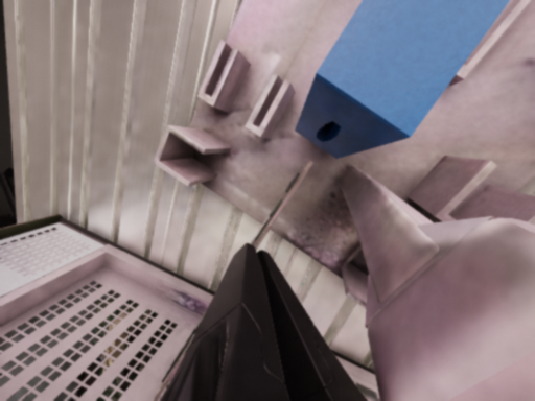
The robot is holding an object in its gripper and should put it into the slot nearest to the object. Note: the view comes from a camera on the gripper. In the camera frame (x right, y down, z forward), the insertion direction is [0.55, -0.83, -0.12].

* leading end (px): [305, 165]
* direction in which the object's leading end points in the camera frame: [0.54, -0.84, -0.07]
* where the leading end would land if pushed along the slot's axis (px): [327, 133]
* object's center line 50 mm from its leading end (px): [250, 250]
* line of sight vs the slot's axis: 74°

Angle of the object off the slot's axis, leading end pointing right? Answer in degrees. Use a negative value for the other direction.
-1

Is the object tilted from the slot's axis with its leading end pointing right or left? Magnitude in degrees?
left, 1°
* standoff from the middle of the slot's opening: 17.5 mm

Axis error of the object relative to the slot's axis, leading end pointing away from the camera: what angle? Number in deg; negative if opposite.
3

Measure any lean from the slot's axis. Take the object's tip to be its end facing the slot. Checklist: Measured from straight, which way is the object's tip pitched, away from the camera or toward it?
The tip is pitched 3° away from the camera.
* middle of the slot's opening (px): [326, 133]
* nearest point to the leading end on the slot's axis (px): [305, 164]
